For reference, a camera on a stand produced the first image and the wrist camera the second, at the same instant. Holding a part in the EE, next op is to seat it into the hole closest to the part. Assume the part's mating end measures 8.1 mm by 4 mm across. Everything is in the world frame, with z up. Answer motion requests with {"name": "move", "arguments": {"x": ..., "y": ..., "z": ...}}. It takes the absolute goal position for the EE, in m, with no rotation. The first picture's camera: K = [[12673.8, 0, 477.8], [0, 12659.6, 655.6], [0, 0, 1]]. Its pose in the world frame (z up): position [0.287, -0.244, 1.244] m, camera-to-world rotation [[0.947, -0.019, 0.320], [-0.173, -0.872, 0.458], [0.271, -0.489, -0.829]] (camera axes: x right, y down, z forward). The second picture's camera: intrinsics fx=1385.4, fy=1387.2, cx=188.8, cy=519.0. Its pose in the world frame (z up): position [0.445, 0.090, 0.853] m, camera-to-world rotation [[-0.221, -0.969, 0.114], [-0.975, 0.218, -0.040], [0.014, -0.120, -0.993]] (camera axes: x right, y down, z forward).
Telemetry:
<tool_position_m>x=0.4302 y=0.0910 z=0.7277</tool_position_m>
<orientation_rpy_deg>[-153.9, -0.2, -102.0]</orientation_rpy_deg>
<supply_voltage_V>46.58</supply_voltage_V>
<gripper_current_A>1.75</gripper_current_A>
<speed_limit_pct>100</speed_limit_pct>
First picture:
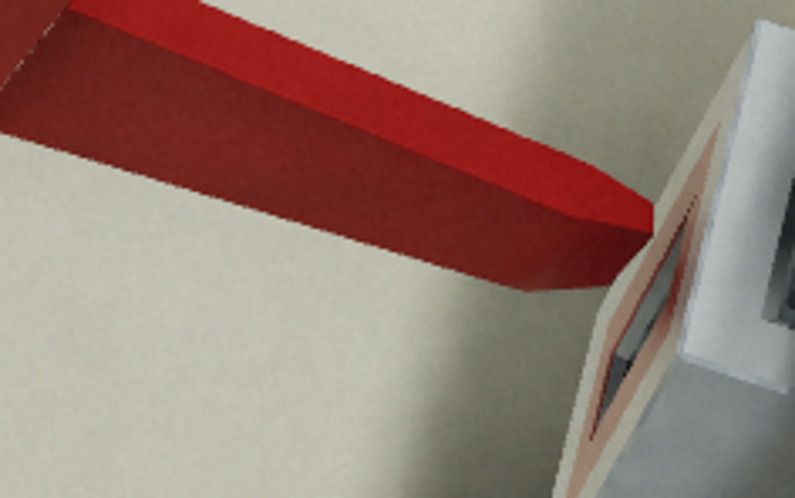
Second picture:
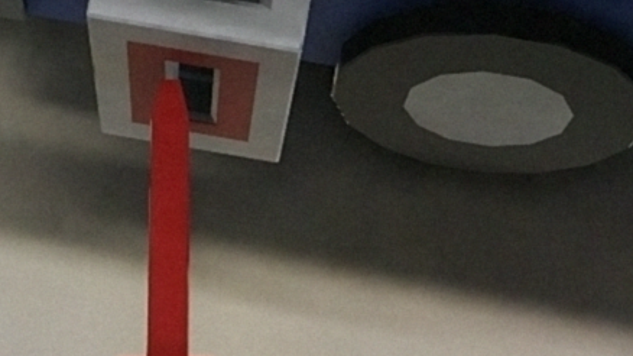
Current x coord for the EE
0.4302
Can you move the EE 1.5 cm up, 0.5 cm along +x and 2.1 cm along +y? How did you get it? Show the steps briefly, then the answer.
Now at x=0.4302 y=0.0910 z=0.7277
Move by x=0.0050 y=0.0210 z=0.0150
x: 0.4302 + 0.0050 = 0.4352
y: 0.0910 + 0.0210 = 0.1120
z: 0.7277 + 0.0150 = 0.7427
So: {"name": "move", "arguments": {"x": 0.4352, "y": 0.1120, "z": 0.7427}}
